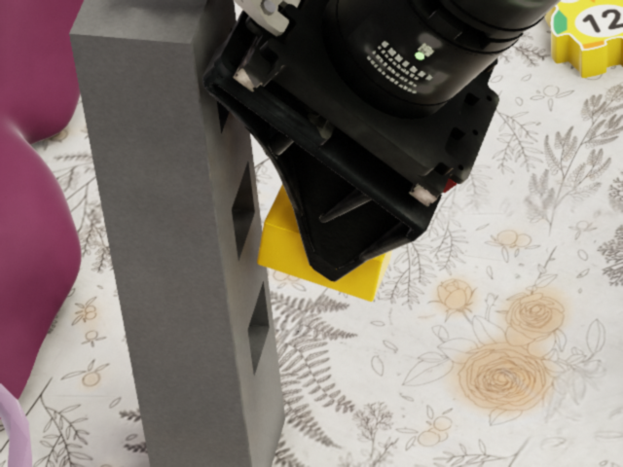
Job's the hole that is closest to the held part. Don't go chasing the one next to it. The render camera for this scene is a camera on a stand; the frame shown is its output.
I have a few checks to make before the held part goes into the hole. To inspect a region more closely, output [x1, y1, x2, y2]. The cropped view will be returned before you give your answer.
[190, 70, 440, 320]
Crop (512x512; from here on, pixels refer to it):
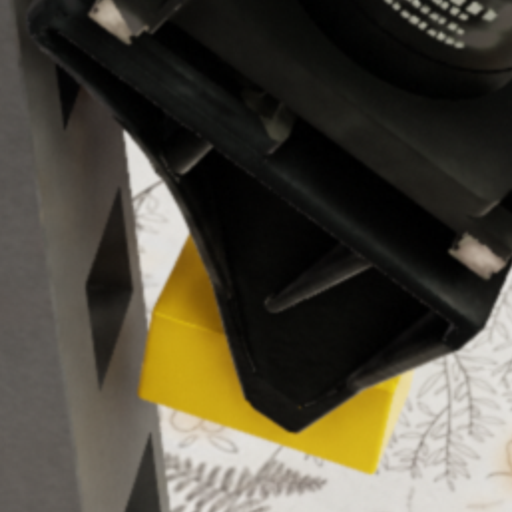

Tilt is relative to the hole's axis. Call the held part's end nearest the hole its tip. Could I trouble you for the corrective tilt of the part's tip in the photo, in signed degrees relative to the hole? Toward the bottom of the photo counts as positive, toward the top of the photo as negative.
+13°

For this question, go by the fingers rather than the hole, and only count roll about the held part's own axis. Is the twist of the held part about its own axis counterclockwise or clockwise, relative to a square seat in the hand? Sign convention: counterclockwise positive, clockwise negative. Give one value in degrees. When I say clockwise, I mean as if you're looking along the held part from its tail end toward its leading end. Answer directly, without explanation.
-1

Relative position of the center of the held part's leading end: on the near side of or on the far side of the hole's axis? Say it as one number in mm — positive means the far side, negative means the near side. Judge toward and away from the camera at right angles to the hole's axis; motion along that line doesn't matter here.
7

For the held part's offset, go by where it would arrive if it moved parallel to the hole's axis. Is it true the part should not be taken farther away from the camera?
Yes

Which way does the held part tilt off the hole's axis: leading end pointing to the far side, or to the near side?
Near side

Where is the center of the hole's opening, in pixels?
(109, 288)

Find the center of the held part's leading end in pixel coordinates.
(163, 312)

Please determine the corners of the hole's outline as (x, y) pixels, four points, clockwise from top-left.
(119, 184), (133, 291), (99, 392), (85, 285)

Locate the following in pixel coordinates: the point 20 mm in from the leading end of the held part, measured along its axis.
(258, 344)

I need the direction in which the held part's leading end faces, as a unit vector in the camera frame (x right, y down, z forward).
[-0.94, -0.31, 0.12]

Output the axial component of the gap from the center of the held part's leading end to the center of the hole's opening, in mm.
10

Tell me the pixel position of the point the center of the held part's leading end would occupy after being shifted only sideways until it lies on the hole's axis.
(157, 293)

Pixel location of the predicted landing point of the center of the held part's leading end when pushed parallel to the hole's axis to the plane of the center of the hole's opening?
(115, 307)

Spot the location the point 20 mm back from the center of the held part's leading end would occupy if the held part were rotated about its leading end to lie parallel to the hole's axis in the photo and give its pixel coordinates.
(262, 322)

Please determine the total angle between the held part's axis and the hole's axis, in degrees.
13
